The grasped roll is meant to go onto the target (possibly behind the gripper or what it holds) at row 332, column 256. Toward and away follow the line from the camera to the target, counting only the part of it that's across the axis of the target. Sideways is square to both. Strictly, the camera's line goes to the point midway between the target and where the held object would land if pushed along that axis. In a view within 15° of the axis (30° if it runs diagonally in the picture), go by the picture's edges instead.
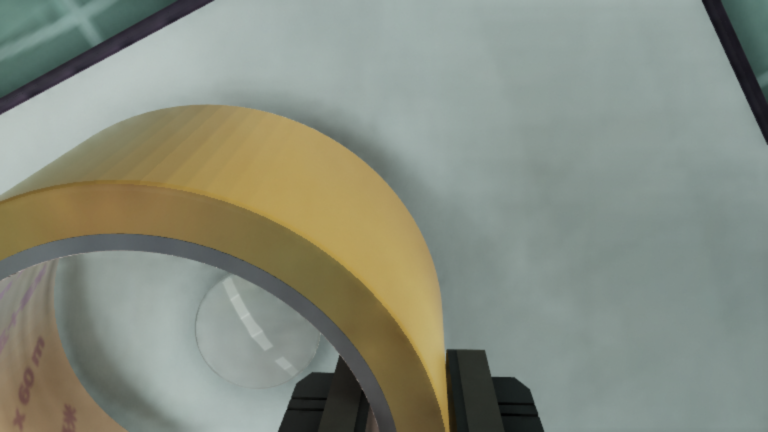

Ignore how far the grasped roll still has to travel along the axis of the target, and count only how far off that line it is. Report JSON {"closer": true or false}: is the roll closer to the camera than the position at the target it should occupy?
{"closer": true}
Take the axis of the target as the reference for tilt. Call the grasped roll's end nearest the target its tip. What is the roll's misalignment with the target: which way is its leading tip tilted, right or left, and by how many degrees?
Right, 2 degrees
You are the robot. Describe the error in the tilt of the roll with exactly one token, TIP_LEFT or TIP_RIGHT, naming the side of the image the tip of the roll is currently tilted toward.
TIP_RIGHT
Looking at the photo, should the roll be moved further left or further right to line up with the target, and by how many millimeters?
Further right, 7.9 mm
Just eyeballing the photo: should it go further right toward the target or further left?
It should go further right.
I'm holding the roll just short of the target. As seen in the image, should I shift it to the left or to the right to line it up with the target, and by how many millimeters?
To the right, 7.9 mm
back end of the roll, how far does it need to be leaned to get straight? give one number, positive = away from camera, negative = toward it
-12°
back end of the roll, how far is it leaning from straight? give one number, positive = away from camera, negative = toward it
+12°
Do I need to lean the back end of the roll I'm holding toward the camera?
Yes.
